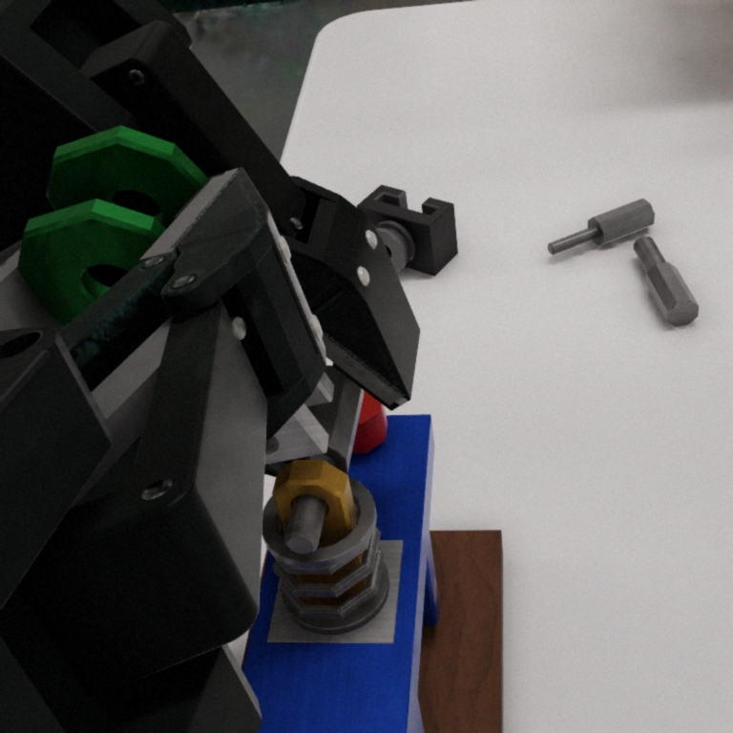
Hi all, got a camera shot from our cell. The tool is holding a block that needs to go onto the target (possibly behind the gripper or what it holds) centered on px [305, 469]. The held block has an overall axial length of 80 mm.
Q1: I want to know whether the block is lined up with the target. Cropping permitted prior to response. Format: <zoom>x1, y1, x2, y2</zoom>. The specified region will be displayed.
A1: <zoom>170, 360, 360, 550</zoom>
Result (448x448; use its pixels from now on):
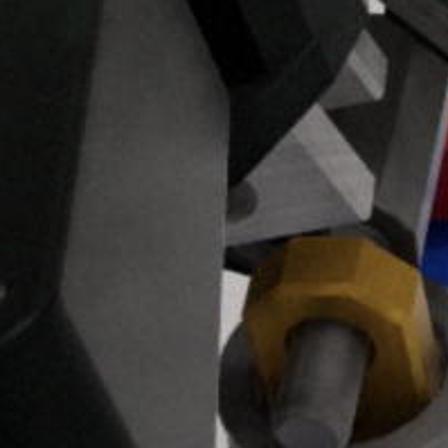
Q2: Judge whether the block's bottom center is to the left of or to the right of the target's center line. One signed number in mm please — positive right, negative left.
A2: -3.2
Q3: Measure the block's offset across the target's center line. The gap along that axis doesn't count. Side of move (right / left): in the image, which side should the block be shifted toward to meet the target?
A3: Right
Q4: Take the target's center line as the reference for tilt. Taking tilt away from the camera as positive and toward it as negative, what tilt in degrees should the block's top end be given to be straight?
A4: +5°
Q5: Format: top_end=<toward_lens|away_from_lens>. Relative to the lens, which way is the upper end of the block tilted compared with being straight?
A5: top_end=toward_lens
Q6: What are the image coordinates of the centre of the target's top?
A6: [320, 259]
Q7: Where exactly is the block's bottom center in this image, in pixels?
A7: [262, 162]
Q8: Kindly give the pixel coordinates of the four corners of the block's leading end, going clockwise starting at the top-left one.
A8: [160, 106], [391, 58], [374, 224], [131, 268]
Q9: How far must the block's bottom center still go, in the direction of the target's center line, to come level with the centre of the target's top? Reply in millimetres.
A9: 15.7 mm
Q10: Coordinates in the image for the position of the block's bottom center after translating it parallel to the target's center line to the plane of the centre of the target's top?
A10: [291, 271]
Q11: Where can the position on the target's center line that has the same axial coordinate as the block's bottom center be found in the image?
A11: [292, 150]
